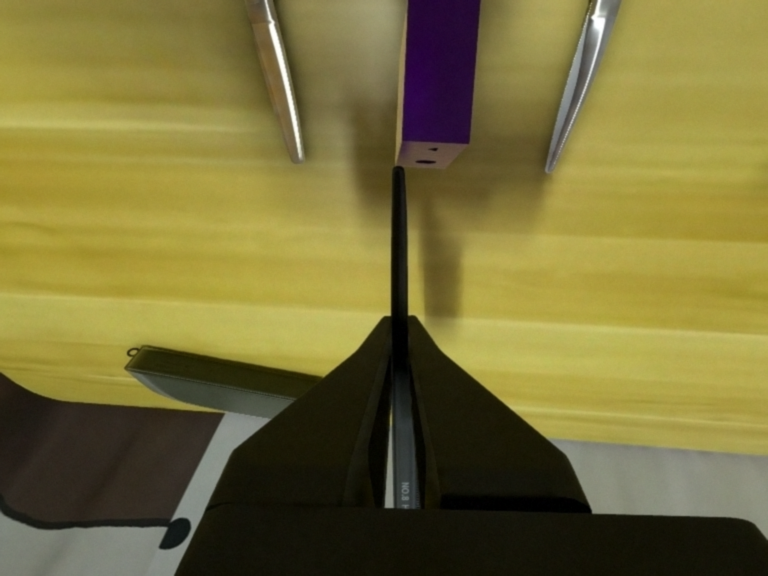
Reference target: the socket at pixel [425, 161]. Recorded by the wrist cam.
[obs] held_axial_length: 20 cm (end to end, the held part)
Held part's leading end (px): (398,165)
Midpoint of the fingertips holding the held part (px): (399,328)
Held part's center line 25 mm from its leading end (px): (399,236)
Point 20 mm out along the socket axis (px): (422,218)
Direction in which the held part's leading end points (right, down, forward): [-0.02, -0.99, -0.14]
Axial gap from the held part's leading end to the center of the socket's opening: 1.7 mm
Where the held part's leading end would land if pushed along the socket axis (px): (398,160)
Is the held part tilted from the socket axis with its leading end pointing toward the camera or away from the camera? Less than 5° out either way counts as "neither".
neither
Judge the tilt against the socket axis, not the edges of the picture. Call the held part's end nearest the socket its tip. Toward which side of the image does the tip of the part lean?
Left
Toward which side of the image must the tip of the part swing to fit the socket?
Right
